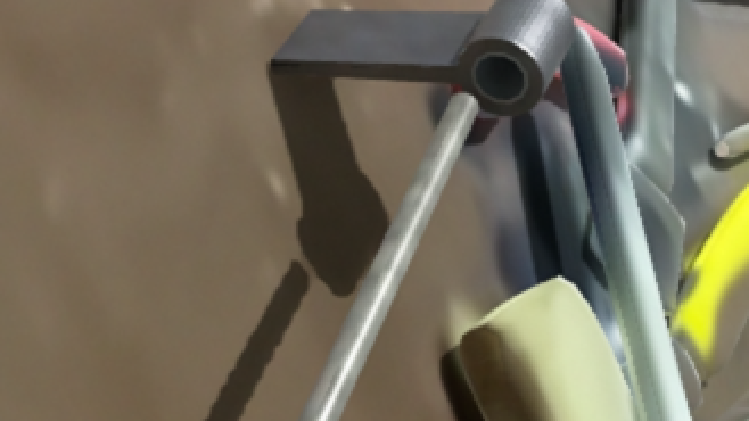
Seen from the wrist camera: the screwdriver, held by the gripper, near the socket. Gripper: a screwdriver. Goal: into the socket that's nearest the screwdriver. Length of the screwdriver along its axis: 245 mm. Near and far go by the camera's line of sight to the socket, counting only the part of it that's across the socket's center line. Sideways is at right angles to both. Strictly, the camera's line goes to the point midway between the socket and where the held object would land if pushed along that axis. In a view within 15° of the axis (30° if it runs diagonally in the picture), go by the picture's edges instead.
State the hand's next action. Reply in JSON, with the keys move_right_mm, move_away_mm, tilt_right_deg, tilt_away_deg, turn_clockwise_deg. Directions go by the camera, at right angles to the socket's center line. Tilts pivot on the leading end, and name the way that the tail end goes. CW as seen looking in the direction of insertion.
{"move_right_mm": 2.7, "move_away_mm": -2.6, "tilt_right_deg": -4, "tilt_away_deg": 0, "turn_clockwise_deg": 0}
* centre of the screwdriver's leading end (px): [464, 105]
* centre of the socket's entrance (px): [499, 77]
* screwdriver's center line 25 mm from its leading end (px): [424, 191]

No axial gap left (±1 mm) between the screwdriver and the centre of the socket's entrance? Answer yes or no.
no
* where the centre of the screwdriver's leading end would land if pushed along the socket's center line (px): [479, 80]
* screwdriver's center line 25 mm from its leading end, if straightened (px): [414, 186]
